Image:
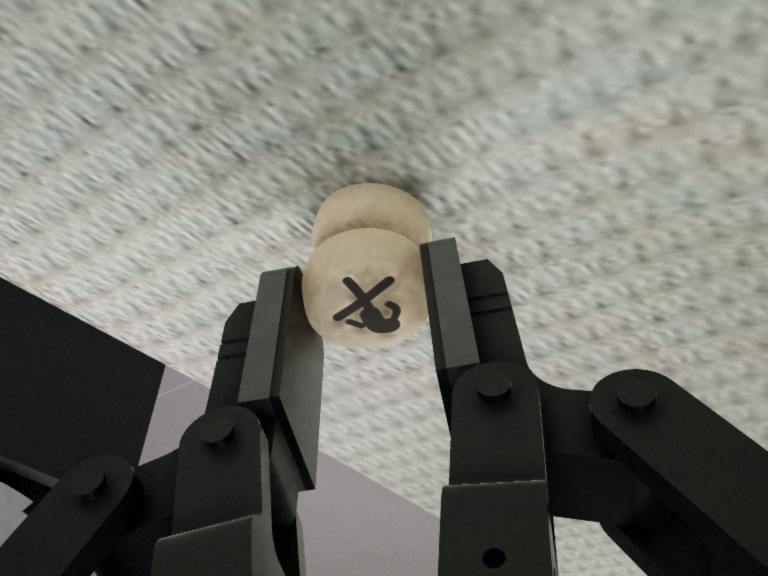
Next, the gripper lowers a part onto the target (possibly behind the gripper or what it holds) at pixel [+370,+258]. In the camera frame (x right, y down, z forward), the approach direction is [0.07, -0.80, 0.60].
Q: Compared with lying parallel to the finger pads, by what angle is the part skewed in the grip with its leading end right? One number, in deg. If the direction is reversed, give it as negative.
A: 0
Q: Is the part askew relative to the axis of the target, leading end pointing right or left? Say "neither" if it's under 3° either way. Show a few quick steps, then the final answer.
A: Leading end at (366, 270)
10 mm back along its center line: (368, 307)
If it were straight, that would be at (361, 312)
The difference has a component of 6.3 px right
At about 5.34 px/mm, that's 6.3 / 5.34 = 1.2 mm
Its tail end leans asin(1.2 / 10) = 7° that way, so its leading end points left
Answer: left
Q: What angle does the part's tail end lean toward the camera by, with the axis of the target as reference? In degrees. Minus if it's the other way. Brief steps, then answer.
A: If it were straight, the part would be seen about 52° from end-on
It's seen about 44° from end-on
Its tail end leans 52 - 44 = 8° toward the camera, so its leading end points away from the camera
Answer: 8
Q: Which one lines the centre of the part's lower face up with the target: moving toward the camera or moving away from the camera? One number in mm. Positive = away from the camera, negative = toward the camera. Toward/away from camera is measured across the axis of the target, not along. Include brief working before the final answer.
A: Leading end at (366, 270), target at (370, 258)
Gap along the axis ≈ 8.0 mm
Pushed straight on, it lands at (369, 239)
Its miss has a component of 18.3 px toward the camera
Scale that way ≈ 3.13 px/mm
Offset = 18.3 / 3.13 = 5.8 mm
Answer: 5.8
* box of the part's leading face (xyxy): [305, 224, 427, 312]
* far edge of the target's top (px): (366, 292)
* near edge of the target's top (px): (374, 219)
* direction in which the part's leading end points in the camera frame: [-0.06, -0.71, 0.70]
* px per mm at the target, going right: 4.8
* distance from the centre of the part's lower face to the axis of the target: 5.9 mm
